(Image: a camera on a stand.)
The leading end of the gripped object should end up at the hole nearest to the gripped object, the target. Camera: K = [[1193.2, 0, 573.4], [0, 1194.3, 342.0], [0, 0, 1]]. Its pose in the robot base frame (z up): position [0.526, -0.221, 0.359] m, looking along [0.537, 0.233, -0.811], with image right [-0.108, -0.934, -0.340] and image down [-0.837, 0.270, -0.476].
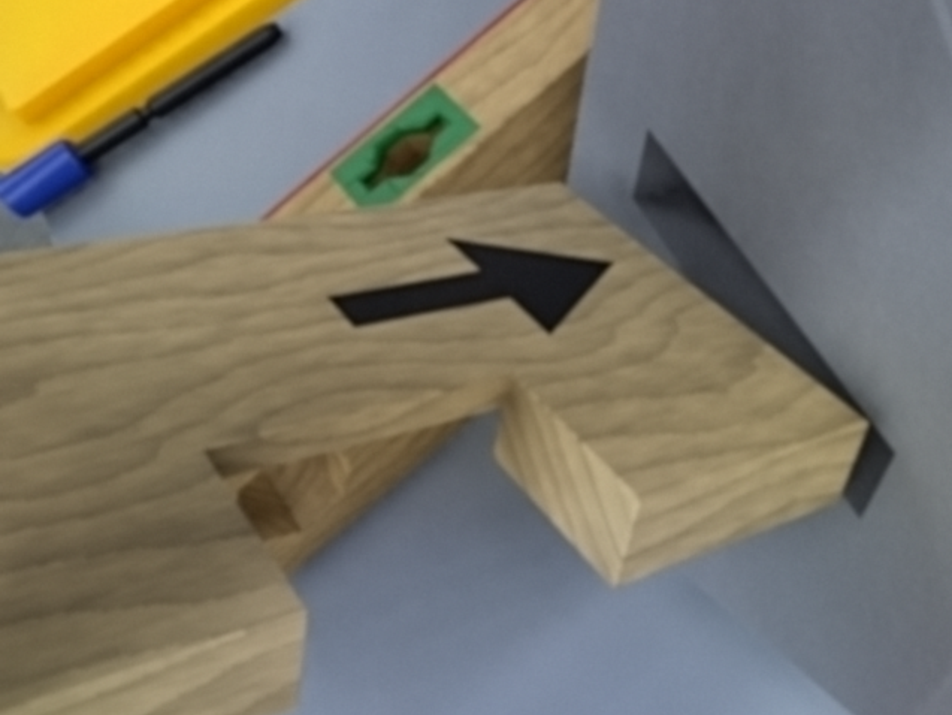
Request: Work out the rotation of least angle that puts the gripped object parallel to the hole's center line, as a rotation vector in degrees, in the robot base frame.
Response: [-11, 0, -7]
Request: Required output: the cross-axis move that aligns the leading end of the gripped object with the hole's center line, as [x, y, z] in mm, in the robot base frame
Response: [0.4, 0.0, 0.2]
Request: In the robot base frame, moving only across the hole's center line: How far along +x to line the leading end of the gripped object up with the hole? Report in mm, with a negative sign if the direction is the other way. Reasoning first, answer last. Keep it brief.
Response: Move toward the bottom of the picture ≈ -0.5 mm, along [-0.84, 0.03, -0.54]
Move to the far side ≈ 0.0 mm, along [0.45, 0.58, -0.67]
x: -0.5 × -0.84 + 0.0 × 0.45 = 0.4 mm
Answer: 0.4
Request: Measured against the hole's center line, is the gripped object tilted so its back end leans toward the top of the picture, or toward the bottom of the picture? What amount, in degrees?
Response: 1 degree up
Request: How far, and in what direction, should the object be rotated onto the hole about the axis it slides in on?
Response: 11 degrees clockwise
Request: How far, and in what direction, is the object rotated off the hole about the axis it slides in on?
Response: 11 degrees counterclockwise
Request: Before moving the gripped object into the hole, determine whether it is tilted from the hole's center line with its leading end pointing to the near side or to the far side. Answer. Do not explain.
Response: Far side
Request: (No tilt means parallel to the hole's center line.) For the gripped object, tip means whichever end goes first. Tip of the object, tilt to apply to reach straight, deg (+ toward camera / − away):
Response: 13°
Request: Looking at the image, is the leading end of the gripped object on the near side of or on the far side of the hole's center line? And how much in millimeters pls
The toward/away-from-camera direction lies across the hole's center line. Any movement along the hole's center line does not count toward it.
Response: 0.0 mm
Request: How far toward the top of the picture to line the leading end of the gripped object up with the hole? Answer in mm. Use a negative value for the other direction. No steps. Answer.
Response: 0.5
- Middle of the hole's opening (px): [745, 307]
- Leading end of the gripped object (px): [684, 325]
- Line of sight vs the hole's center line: 59 degrees
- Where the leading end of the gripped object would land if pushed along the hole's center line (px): [745, 310]
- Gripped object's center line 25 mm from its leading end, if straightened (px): [536, 362]
